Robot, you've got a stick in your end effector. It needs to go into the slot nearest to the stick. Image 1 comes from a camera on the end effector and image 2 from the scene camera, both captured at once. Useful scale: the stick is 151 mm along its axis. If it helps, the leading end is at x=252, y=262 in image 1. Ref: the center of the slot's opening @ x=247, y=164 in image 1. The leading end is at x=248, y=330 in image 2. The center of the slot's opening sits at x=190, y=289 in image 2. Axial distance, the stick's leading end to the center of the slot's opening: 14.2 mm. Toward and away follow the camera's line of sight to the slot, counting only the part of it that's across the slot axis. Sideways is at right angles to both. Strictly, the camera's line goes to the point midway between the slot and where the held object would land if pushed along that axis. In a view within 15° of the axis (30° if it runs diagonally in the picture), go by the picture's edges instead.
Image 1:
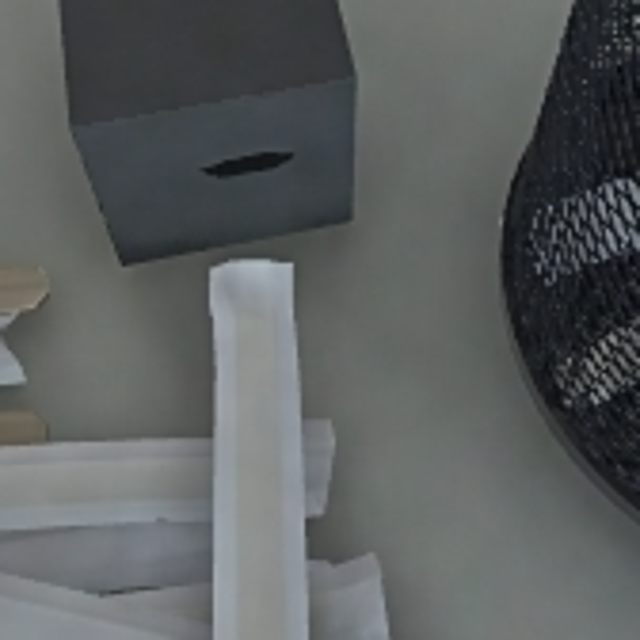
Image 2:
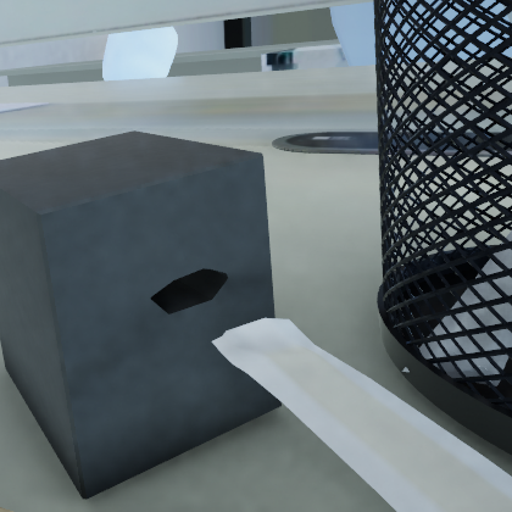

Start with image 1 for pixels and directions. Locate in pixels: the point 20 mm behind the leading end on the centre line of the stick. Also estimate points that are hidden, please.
x=254, y=421
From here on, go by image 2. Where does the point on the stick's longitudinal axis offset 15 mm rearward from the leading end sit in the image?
x=336, y=403
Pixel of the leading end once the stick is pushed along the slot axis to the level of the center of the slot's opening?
x=180, y=289
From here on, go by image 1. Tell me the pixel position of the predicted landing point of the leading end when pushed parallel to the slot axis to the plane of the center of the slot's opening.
x=235, y=164
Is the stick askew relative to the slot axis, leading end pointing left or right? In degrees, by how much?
8.5° right
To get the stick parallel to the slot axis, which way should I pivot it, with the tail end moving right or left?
Right
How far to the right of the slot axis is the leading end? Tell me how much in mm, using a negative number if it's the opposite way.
-1.6
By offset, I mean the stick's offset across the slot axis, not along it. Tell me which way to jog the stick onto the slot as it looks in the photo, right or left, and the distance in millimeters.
Right, 1.6 millimeters
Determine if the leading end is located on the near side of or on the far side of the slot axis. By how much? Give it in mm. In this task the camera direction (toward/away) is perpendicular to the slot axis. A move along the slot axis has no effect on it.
0.6 mm to the near side
